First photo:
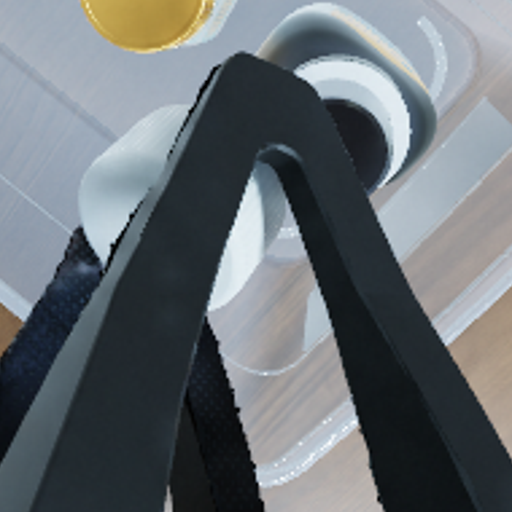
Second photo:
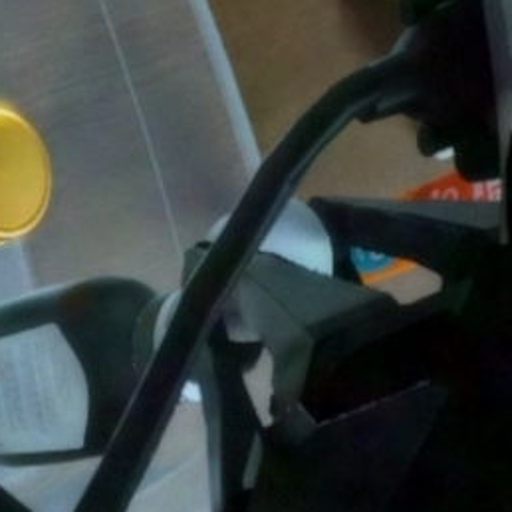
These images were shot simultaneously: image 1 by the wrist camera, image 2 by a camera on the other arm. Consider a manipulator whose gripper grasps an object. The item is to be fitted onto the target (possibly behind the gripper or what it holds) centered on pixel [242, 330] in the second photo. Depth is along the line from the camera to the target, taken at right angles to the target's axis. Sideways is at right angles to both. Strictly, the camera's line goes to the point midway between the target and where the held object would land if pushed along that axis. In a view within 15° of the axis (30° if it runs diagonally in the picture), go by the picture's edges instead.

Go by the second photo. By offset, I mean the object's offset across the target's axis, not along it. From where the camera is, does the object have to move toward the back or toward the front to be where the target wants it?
back
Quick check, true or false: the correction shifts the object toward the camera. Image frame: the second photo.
False
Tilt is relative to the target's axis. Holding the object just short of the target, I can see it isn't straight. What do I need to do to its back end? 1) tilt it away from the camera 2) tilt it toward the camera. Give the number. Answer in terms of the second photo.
1
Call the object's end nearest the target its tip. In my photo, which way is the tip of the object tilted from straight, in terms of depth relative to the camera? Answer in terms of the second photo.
Away from the camera
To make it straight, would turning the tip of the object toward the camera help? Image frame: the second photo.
Yes
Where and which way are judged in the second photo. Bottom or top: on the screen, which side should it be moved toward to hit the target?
bottom
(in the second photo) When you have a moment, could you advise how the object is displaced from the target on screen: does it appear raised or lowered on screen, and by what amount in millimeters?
Raised, 12 mm
